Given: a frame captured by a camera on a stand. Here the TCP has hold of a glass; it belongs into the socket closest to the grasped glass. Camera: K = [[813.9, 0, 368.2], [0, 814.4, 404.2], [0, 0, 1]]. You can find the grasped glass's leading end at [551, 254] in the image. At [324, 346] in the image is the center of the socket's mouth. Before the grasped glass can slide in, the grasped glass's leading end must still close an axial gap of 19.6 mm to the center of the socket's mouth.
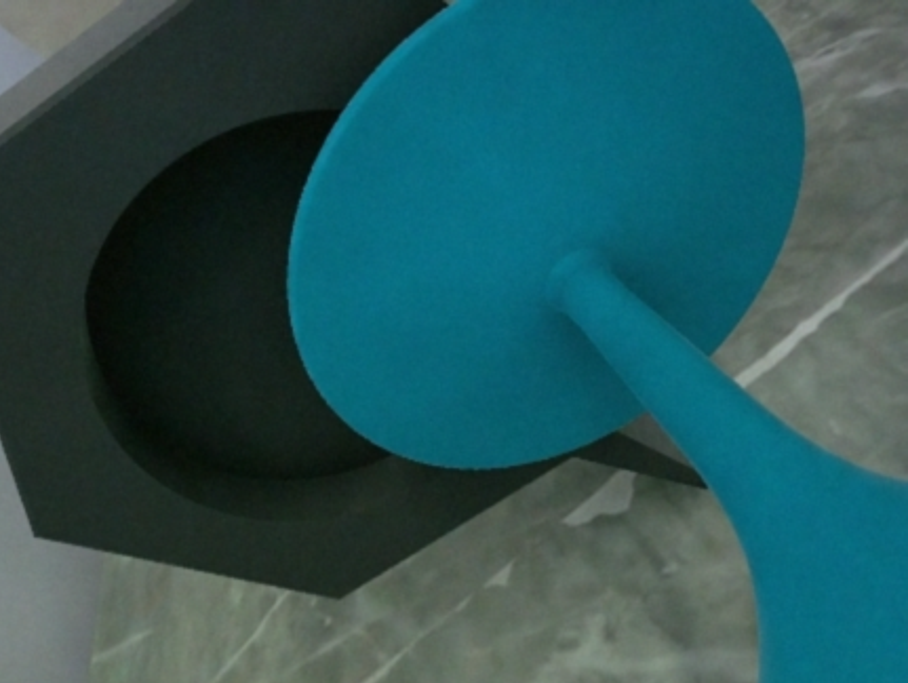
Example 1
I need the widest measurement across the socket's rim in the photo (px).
466

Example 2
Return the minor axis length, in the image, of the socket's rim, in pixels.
403

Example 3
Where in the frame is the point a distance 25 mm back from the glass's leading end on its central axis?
[646, 352]

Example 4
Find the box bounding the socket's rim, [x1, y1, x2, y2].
[80, 111, 539, 521]

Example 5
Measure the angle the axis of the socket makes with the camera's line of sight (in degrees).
32

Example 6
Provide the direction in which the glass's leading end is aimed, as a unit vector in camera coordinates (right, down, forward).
[-0.28, -0.60, 0.75]

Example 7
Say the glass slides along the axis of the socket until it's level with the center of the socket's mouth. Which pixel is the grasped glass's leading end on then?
[501, 205]

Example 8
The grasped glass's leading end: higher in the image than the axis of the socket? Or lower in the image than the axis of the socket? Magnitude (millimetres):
22.2 mm higher

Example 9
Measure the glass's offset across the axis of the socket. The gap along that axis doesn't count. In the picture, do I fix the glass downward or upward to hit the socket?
Fix it downward in the picture.

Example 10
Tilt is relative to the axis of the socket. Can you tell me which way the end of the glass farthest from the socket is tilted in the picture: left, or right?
Right

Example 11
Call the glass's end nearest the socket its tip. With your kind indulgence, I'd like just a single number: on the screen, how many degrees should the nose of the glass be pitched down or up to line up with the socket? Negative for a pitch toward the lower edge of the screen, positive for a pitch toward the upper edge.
-4°

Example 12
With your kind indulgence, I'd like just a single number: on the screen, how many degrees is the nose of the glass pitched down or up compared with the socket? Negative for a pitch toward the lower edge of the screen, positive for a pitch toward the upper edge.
+4°
